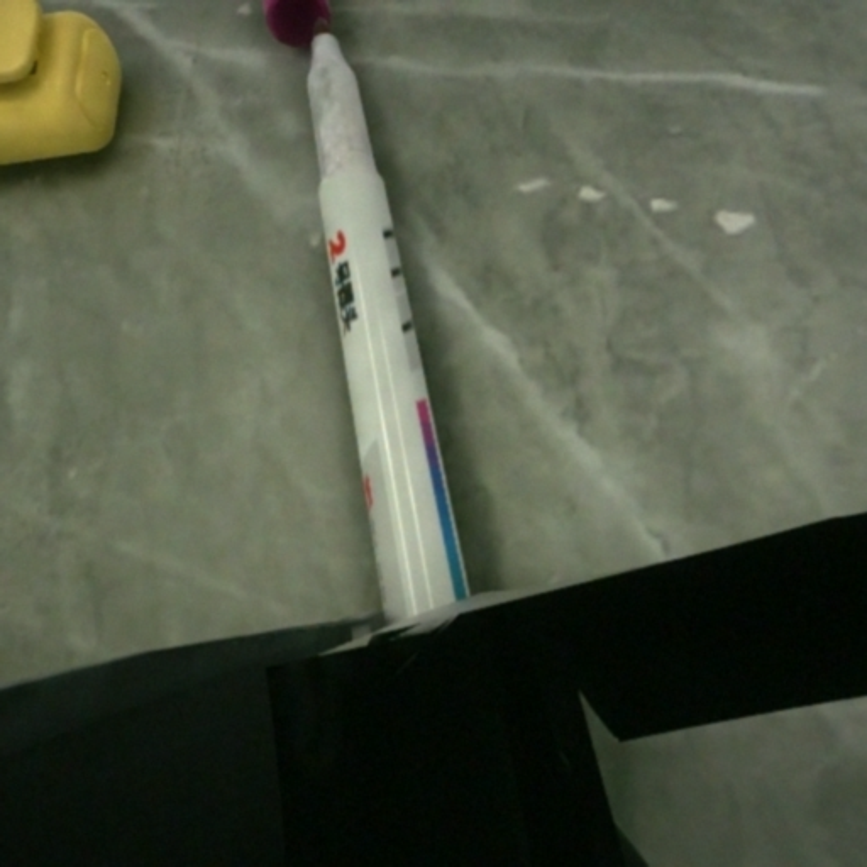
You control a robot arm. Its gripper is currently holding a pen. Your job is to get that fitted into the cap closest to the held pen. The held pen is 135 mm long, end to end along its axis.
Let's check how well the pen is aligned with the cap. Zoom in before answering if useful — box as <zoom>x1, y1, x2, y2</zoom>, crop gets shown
<zoom>200, 0, 410, 210</zoom>
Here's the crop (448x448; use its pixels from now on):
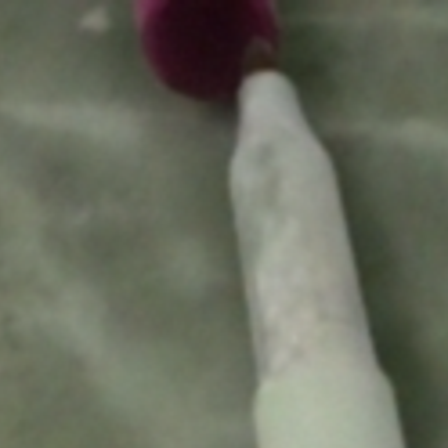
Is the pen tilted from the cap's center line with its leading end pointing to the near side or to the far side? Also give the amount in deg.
Far side, 1.9°
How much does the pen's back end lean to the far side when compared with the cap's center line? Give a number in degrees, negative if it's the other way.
-1.9
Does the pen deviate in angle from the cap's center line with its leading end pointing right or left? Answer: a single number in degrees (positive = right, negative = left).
0.9
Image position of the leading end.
[257, 43]
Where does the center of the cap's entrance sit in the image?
[211, 43]
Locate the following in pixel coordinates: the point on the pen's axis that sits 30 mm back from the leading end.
[312, 346]
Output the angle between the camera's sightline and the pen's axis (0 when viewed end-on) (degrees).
38.1°
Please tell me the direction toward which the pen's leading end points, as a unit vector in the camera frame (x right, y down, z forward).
[-0.19, -0.93, 0.31]
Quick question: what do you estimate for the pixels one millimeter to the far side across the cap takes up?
11.7
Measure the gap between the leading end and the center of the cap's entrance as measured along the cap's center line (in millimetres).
0.9 mm
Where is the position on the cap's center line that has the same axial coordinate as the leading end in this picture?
[213, 52]
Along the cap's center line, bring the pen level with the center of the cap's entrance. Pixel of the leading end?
[255, 35]
